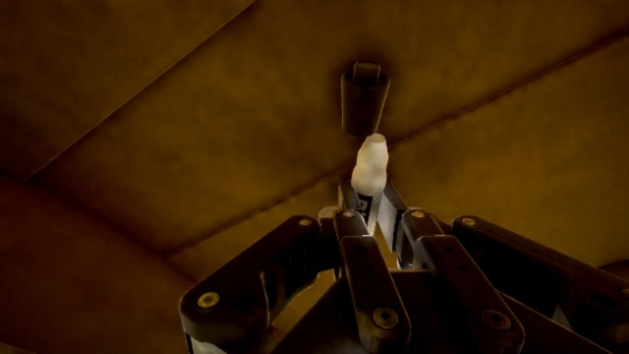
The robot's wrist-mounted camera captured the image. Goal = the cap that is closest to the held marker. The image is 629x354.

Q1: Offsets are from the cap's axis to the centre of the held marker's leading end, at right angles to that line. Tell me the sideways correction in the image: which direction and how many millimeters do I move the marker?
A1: Left, 8 mm
